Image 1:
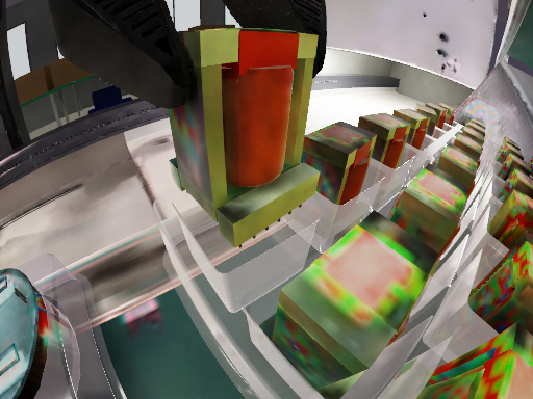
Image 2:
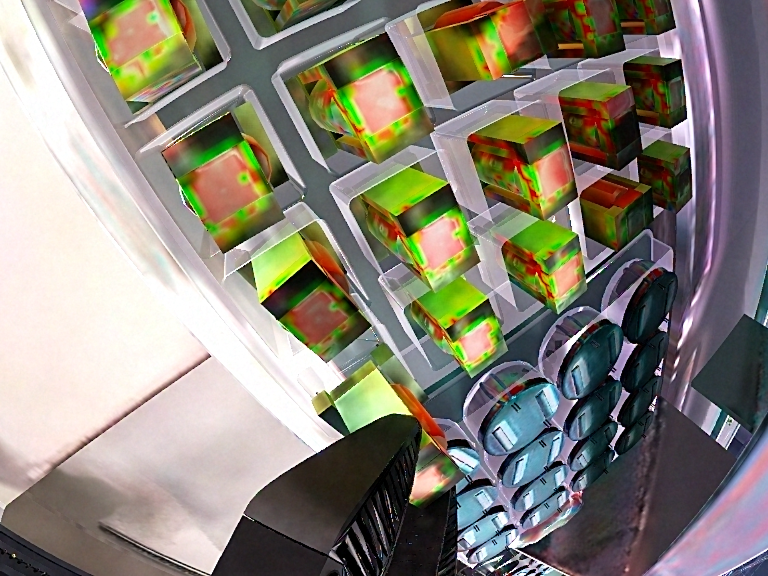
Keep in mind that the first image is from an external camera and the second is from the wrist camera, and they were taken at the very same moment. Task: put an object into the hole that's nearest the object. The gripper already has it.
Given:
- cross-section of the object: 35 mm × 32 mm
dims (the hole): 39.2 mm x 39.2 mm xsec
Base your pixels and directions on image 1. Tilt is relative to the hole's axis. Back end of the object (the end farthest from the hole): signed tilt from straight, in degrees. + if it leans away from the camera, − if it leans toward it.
-3°

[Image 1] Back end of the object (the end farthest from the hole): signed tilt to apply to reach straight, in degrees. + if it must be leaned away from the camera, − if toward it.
3°

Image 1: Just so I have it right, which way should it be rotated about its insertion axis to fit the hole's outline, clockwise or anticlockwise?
Clockwise

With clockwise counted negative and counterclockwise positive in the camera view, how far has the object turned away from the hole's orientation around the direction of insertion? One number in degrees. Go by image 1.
+6°

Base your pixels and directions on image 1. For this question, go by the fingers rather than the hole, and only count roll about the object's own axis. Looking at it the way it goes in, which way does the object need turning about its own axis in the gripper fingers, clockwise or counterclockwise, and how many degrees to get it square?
5° clockwise

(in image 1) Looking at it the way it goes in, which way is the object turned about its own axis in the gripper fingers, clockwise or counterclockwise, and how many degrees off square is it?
5° counterclockwise
